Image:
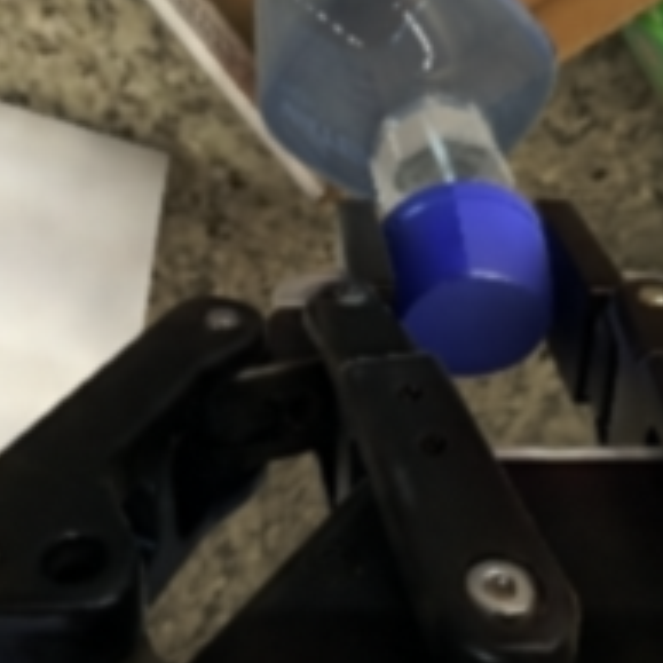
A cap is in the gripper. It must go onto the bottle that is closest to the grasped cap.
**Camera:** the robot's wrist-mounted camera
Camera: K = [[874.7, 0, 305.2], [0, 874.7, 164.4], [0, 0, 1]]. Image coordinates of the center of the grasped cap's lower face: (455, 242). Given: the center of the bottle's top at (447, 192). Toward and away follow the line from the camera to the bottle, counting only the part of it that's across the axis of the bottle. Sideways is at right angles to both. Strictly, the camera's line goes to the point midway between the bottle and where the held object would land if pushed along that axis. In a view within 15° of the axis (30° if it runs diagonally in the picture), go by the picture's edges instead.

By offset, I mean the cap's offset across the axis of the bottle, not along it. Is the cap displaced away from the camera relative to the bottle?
Yes
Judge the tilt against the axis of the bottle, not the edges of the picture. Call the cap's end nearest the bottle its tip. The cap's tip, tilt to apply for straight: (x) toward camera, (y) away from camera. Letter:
y
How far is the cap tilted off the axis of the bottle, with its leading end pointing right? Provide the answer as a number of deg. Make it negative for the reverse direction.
5
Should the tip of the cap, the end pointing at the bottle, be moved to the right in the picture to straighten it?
No
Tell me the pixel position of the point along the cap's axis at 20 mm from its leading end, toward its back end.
(472, 323)
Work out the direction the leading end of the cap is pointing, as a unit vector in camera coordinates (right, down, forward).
[-0.01, -0.62, 0.79]
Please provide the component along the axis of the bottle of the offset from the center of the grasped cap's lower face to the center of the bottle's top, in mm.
7 mm
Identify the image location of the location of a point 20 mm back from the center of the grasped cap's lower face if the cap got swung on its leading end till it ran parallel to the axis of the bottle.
(478, 308)
